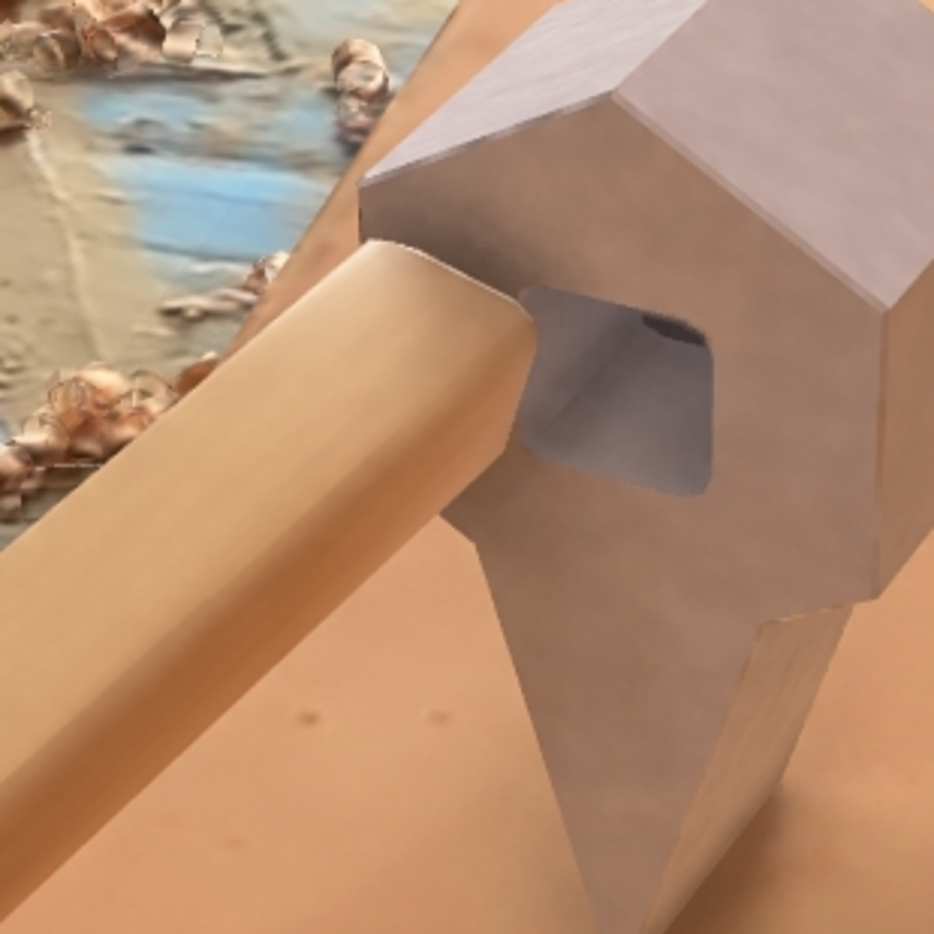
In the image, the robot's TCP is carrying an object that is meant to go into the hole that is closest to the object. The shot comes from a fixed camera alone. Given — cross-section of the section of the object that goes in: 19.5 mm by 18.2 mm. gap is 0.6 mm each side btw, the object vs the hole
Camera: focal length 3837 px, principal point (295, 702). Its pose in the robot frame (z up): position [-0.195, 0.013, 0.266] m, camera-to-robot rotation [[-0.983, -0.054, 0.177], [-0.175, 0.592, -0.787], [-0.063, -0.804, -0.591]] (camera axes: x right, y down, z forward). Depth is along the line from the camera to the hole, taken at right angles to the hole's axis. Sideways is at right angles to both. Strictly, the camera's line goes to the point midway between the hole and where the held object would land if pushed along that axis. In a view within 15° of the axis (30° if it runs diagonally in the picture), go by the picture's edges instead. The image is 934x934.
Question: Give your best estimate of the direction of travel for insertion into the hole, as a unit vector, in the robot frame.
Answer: [-0.35, -0.94, 0.00]
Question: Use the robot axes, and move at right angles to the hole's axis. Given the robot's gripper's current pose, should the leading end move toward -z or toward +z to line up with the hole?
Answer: -z
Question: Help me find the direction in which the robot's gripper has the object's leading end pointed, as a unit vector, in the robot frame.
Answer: [-0.32, -0.94, -0.08]
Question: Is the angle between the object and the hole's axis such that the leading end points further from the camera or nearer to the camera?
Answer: further
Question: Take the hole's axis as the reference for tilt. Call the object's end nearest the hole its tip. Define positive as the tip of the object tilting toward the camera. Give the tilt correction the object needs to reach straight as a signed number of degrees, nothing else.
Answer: 5
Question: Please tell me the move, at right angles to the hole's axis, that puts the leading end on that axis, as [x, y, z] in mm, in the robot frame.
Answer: [-13.6, 5.1, -5.1]
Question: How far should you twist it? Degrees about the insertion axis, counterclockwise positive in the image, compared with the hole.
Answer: +16
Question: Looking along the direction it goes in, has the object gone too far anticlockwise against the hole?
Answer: No
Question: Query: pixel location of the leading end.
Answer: (445, 339)
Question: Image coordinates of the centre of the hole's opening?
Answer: (612, 392)
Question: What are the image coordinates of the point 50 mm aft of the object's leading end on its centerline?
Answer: (173, 582)
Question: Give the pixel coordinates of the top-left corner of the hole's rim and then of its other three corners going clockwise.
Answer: (512, 277), (714, 327), (712, 505), (516, 453)
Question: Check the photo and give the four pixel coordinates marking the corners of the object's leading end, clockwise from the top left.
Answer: (385, 225), (551, 310), (504, 452), (343, 367)
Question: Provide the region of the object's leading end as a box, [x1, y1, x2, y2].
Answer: [343, 225, 551, 452]
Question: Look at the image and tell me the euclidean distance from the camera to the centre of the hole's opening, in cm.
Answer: 36.2 cm
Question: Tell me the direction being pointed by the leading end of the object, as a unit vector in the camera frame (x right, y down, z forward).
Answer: [0.49, -0.48, 0.73]
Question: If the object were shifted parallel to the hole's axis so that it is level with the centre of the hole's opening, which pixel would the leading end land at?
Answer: (473, 311)
